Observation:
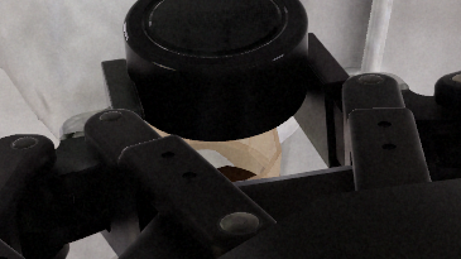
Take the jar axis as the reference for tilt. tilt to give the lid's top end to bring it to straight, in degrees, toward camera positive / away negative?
+3°
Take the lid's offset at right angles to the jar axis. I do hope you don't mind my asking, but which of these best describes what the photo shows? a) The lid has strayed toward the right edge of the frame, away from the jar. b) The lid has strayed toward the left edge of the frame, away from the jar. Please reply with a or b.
a
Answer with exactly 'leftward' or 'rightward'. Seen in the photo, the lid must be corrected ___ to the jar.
leftward
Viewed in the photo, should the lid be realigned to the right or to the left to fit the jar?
Left
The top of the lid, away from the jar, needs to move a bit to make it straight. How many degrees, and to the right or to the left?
4° to the right
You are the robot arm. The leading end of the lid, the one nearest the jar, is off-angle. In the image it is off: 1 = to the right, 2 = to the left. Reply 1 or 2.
1
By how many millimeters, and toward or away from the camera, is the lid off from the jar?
7 mm toward the camera.
